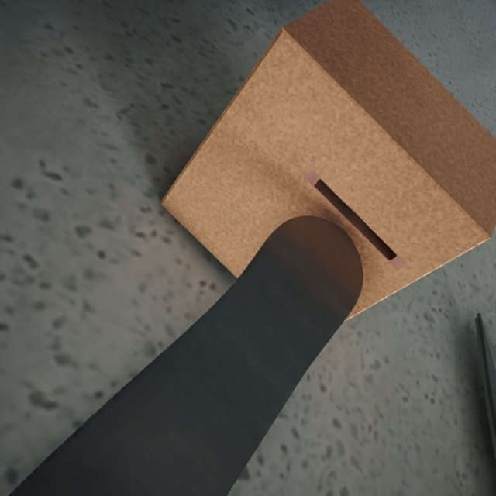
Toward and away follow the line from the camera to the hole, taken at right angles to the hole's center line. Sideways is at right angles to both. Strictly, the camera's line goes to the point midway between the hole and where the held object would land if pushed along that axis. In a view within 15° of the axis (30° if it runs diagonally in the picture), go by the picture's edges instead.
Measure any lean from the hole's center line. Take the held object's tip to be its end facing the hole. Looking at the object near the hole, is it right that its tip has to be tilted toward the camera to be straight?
No
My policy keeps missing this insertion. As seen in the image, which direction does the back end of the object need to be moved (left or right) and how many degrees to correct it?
Right, 2 degrees
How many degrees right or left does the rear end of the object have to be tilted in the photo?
2° right.
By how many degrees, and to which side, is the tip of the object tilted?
2° to the right
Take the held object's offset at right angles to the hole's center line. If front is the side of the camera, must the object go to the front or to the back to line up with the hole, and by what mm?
To the front, 3.2 mm.
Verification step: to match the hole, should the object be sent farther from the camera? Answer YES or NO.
NO
